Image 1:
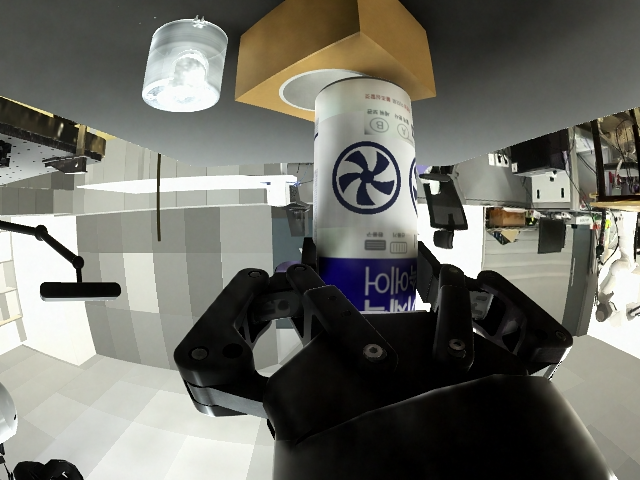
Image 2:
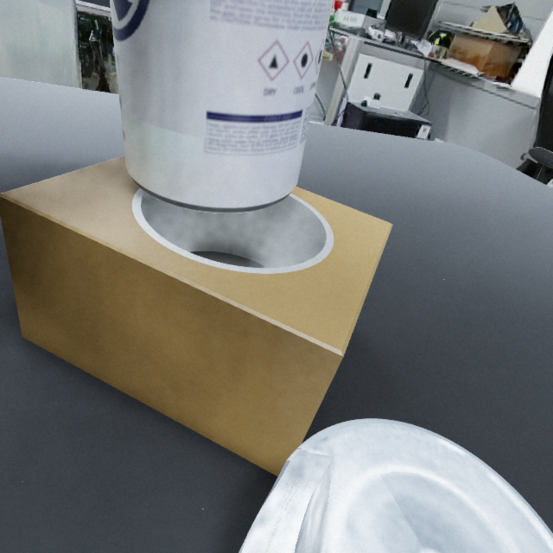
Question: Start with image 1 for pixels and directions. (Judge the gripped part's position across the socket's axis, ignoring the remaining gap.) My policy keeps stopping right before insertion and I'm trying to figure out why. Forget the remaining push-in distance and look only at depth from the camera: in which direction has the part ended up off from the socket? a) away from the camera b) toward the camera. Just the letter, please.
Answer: b

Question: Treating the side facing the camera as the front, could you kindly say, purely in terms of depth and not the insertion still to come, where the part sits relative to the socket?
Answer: In front of it

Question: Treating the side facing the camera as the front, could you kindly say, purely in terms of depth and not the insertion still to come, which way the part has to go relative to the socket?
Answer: Toward the back

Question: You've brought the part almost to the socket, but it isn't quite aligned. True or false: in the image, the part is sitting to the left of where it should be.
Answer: False

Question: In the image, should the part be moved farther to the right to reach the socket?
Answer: No

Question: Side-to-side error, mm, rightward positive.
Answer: 19.8 mm

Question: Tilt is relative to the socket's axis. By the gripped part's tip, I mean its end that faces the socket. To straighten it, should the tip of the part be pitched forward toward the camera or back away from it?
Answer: The tip should be pitched forward toward the camera.
